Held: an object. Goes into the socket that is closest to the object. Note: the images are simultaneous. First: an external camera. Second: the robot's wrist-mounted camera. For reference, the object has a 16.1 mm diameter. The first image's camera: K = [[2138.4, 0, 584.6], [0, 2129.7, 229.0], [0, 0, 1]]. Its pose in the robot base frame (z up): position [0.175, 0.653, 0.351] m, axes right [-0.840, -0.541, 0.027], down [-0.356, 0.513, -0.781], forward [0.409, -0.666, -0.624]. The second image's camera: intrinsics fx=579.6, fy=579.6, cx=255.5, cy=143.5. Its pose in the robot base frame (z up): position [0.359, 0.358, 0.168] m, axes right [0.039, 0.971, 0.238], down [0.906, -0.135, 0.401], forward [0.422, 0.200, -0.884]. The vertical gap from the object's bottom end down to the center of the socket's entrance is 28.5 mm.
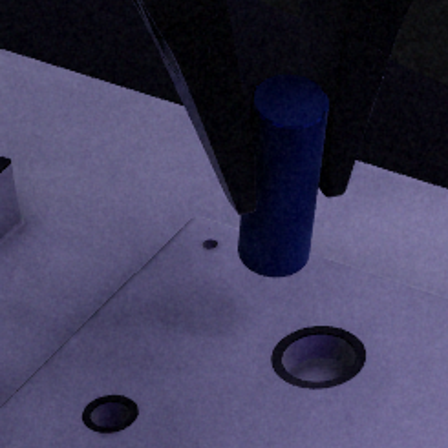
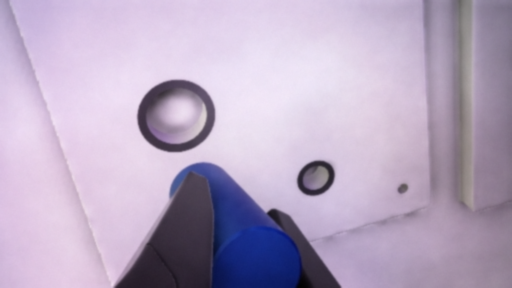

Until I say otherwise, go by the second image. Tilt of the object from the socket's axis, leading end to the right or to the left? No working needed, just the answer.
left

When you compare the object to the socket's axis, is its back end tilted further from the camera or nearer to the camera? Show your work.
If it were straight, the object would be seen about 30° from end-on
It's seen about 19° from end-on
Its back end leans 30 - 19 = 11° nearer to the camera, so its leading end points further from the camera
Final answer: nearer

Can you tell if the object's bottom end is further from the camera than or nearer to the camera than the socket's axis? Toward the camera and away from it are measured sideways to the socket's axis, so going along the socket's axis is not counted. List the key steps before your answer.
The second image: leading end at [201, 193], socket at [176, 117]
The first image: leading end at [273, 251], socket at [318, 356]
Let g be the gap along the axis, d the offset away from the second image's camera, and s the offset to the right in the second image
s ≈ -0.1 mm
In the second image it looks 19.8 mm out along the axis: 0.38 g + 0.93 d = 19.8
In the first image it looks 24.5 mm out along the axis: 0.74 g + 0.33 d - 0.58 s = 24.5
Solving: g = 28.8 mm, d = 9.5 mm
Final answer: further
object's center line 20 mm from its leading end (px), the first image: [280, 192]
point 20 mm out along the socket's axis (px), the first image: [314, 291]
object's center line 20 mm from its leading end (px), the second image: [219, 218]
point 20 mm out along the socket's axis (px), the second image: [186, 145]
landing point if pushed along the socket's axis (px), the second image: [186, 146]
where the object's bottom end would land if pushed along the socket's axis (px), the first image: [281, 345]
